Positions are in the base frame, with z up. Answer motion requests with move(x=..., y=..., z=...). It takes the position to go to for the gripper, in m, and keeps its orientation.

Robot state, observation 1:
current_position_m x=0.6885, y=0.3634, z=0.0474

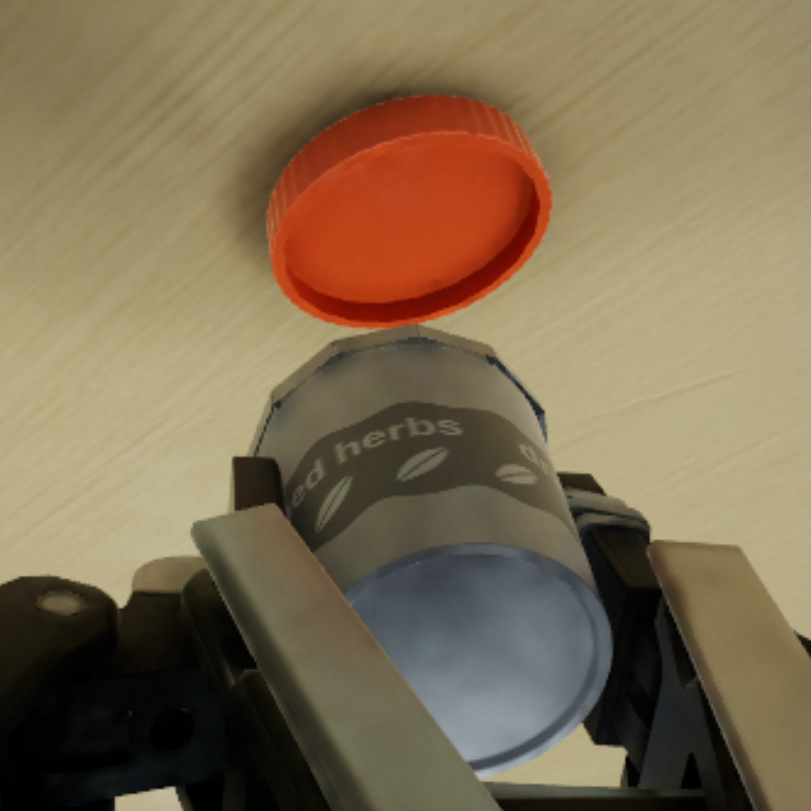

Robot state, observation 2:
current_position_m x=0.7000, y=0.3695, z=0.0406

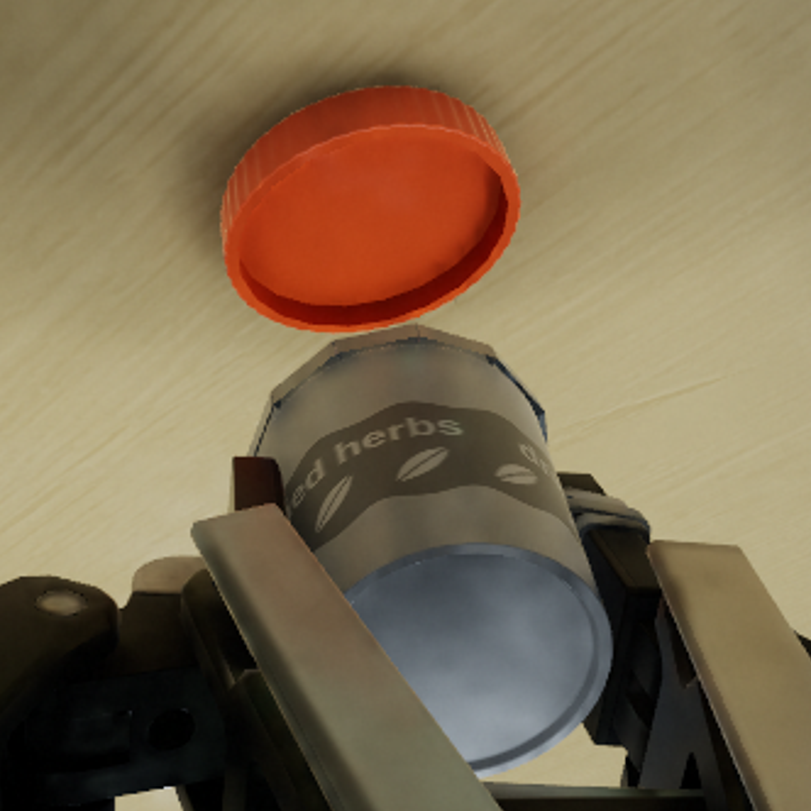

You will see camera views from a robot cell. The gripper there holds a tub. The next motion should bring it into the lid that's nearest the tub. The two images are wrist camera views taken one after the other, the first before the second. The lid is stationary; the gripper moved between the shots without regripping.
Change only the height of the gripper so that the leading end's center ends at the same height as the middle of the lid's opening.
move(x=0.7000, y=0.3695, z=-0.0051)
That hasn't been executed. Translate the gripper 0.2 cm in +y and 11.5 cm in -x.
move(x=0.5850, y=0.3715, z=0.0406)
